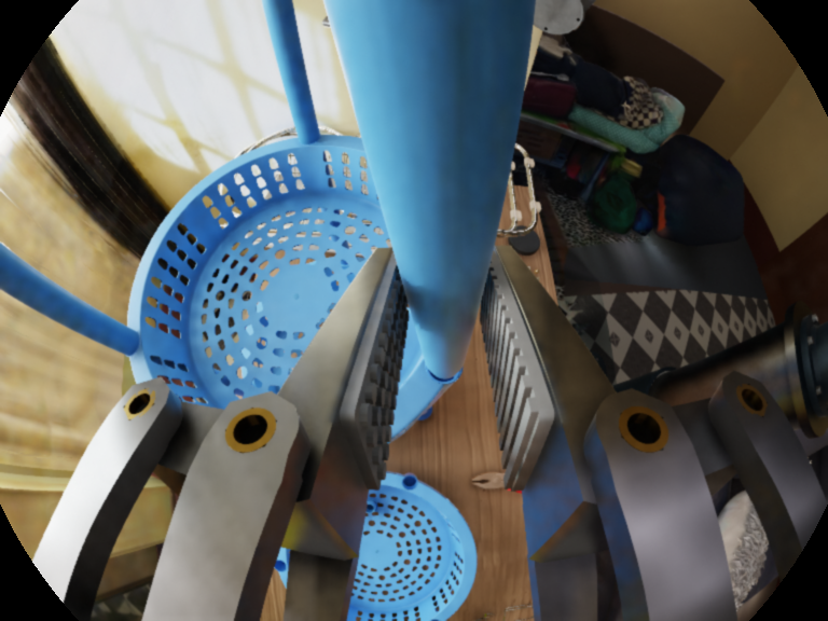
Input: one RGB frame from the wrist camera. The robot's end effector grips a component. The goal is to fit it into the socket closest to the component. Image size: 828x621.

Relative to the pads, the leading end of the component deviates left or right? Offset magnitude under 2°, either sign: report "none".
none

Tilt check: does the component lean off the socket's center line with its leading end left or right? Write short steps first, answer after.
Leading end at (444, 364)
50 mm back along its center line: (444, 339)
If it were straight, that would be at (458, 339)
The difference has a component of 13.7 px left
At about 2.33 px/mm, that's 13.7 / 2.33 = 5.9 mm
Its top leans asin(5.9 / 50) = 7° that way, so its leading end points right
Answer: Right
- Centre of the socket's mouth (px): (444, 365)
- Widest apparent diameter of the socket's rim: 33 px
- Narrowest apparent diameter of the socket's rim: 32 px
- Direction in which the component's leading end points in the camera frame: [0.09, 0.38, 0.92]
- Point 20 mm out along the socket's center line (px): (448, 357)
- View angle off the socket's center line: 14°

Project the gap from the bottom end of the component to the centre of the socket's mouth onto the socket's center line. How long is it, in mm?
Hard to tell from nearly end-on: roughly 0 to 13 mm. A side view would settle it.
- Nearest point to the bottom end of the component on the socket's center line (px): (445, 363)
